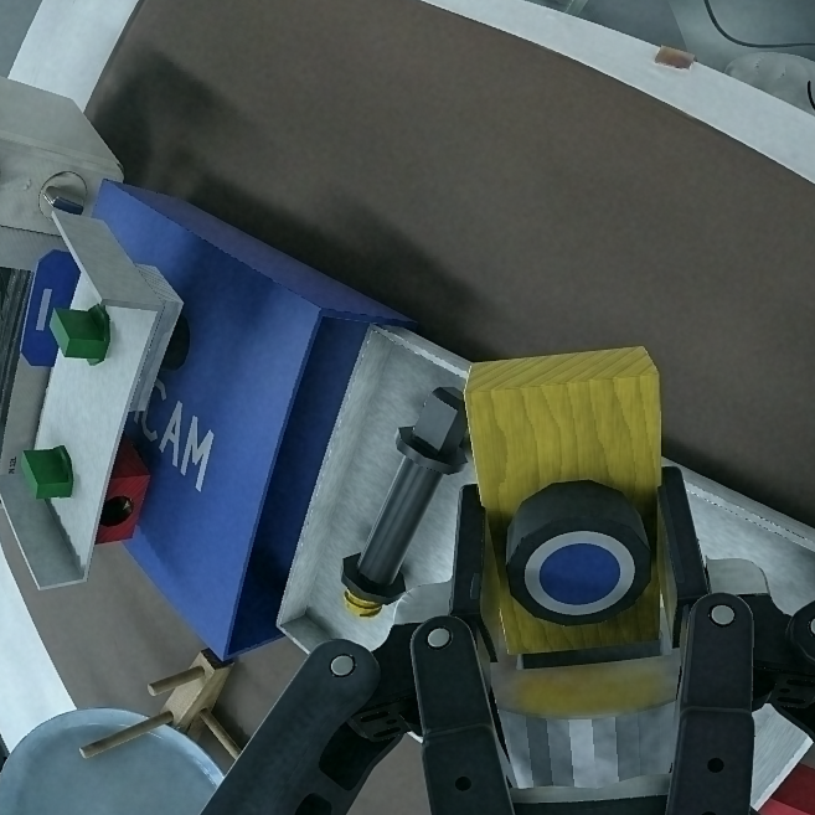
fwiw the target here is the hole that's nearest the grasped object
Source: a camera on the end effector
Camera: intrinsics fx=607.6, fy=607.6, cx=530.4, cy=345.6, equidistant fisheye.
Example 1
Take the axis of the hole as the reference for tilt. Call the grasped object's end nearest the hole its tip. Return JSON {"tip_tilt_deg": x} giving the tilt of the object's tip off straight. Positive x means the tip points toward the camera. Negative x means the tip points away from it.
{"tip_tilt_deg": -24}
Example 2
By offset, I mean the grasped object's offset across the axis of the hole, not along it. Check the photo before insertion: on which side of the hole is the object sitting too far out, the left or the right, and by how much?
The left, 2.4 mm
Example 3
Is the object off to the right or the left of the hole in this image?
The left
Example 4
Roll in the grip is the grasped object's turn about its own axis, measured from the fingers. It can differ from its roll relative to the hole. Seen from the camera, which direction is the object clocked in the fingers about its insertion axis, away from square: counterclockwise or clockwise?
counterclockwise
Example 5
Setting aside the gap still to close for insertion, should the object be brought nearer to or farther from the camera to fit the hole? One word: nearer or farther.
nearer
